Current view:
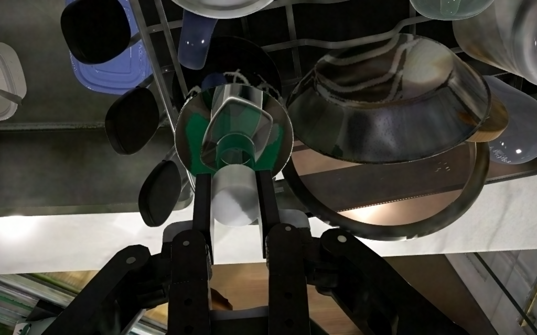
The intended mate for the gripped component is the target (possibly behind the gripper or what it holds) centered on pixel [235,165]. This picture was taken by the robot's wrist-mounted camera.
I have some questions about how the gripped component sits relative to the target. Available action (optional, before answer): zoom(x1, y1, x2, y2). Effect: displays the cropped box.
zoom(170, 100, 280, 210)
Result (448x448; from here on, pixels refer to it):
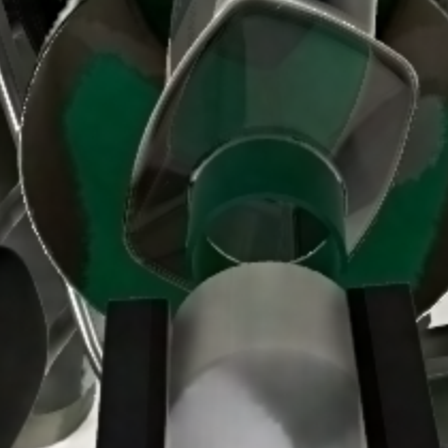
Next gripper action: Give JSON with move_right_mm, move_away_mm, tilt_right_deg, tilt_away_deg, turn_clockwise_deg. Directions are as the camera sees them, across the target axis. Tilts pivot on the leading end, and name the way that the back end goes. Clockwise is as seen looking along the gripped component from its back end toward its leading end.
{"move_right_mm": -0.2, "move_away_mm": -3.3, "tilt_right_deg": 0, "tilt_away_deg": -1, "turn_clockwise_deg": 0}
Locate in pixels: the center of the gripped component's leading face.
[268, 346]
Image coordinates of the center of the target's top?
[266, 265]
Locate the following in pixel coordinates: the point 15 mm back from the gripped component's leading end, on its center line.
[269, 421]
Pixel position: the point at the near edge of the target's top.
[266, 192]
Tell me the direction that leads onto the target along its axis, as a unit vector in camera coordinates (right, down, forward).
[-0.07, -0.49, 0.87]
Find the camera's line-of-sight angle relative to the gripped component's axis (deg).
33 deg
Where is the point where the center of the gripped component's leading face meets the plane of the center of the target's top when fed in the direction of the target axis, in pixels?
[268, 288]
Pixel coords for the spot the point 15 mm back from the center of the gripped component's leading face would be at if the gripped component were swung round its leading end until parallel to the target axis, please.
[268, 419]
